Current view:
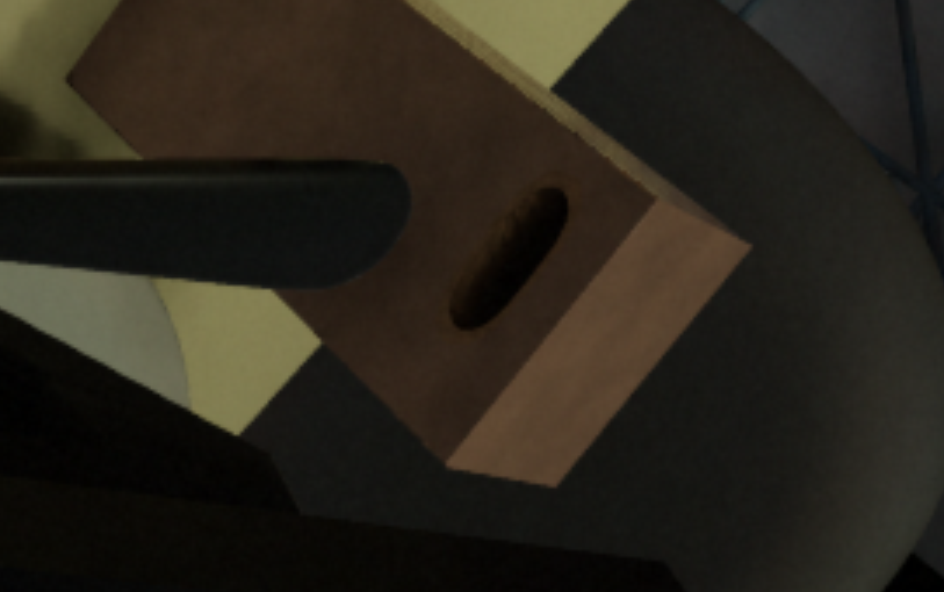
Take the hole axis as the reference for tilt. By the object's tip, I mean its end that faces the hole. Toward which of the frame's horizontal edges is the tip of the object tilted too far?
Toward the top edge
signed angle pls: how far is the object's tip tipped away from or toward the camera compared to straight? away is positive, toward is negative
-12°
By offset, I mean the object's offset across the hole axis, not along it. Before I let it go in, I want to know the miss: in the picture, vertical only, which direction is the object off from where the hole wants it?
Down
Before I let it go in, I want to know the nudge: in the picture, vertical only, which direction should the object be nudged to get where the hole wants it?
Up
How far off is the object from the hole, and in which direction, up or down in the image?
1.3 mm down
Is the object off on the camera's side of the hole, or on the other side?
the other side
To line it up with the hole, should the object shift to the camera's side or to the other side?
the camera's side
